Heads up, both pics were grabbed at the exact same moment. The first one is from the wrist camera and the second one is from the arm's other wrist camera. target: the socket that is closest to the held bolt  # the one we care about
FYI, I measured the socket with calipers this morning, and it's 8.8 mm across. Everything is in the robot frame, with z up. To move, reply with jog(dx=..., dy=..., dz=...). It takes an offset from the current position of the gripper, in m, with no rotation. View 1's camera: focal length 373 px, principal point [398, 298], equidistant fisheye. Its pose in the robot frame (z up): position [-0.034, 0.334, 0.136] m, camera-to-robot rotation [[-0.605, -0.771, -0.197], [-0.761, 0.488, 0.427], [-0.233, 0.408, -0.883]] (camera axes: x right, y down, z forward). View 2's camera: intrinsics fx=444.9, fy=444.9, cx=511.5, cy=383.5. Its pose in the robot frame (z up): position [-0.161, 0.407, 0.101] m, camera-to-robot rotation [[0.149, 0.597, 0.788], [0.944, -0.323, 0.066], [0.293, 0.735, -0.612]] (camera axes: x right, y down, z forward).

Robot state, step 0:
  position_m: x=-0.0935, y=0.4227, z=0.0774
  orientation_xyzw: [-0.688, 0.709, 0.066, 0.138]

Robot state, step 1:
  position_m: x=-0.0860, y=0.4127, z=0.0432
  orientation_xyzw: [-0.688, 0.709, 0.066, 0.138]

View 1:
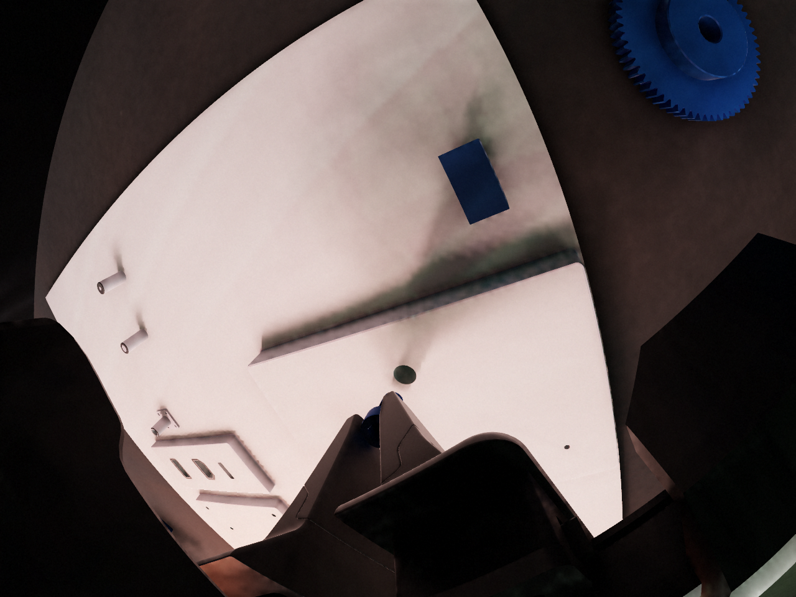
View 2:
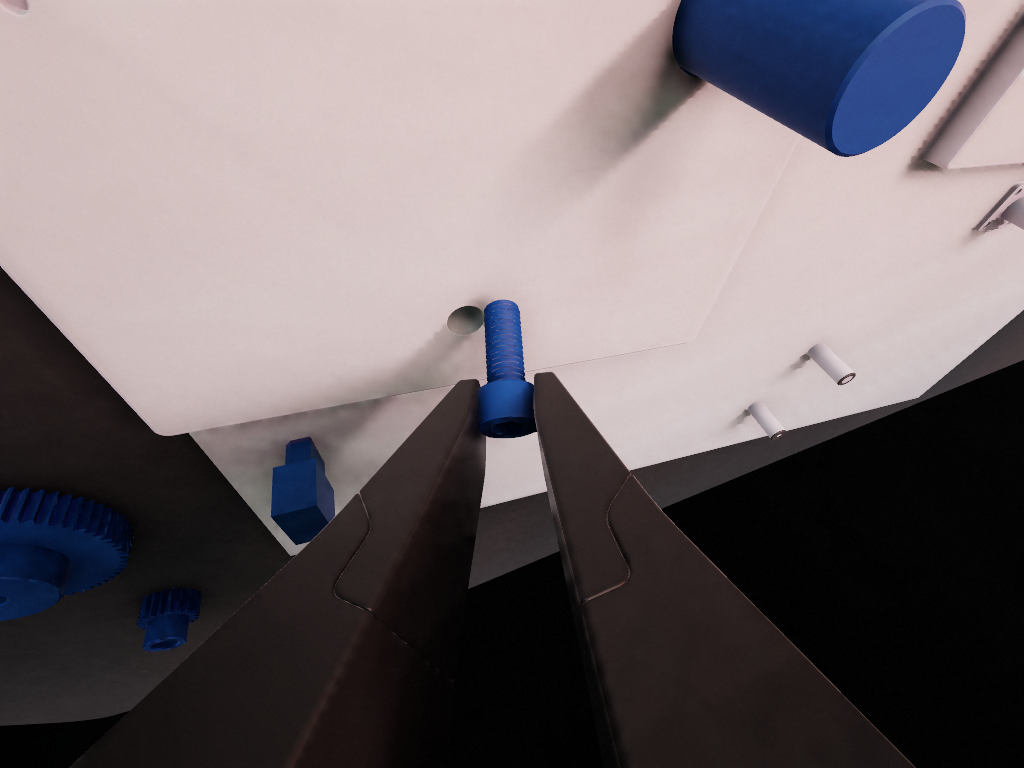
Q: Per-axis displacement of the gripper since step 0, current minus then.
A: x=0.0075, y=-0.0100, z=-0.0342
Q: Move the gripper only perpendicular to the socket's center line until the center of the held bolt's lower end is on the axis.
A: jog(dx=0.0051, dy=-0.0084, dz=0.0000)
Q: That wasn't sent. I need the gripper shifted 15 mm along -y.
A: jog(dx=0.0000, dy=-0.0150, dz=0.0000)
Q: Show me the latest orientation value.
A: [-0.688, 0.709, 0.066, 0.138]
